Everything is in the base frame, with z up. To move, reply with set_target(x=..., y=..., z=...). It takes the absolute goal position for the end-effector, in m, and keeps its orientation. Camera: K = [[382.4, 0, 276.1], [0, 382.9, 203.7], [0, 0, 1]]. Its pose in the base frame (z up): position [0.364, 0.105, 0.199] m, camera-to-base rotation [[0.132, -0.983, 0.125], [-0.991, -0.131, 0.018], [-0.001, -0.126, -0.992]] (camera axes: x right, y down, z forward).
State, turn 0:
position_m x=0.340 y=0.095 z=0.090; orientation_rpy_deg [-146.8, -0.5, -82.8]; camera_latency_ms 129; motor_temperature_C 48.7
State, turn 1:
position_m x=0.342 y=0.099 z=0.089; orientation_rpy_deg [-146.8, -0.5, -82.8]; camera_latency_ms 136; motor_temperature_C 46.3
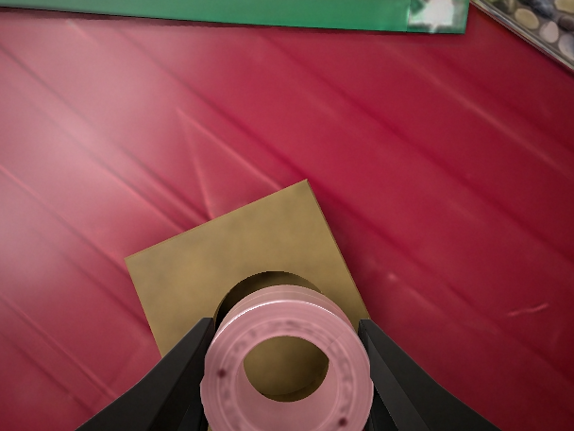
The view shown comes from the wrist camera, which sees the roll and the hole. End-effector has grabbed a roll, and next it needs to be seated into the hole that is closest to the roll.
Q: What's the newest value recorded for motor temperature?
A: 46.3 C

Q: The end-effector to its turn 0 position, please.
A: set_target(x=0.340, y=0.095, z=0.090)

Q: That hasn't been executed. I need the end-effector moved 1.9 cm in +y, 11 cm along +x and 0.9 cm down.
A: set_target(x=0.452, y=0.118, z=0.080)
